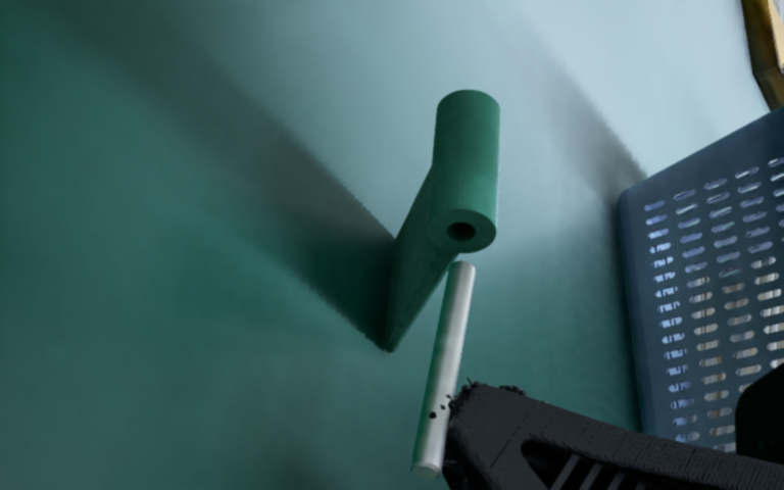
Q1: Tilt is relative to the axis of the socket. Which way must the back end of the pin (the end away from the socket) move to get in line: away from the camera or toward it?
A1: Away from the camera

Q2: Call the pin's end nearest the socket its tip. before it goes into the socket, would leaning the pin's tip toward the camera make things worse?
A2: no

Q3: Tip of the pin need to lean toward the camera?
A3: Yes

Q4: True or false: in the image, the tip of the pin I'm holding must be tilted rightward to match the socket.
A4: False

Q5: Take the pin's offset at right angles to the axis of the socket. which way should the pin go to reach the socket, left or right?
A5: left

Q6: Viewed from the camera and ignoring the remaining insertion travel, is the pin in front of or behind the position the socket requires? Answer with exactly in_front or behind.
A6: behind

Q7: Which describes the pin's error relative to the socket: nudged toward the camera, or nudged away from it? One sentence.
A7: It's nudged away from the camera.
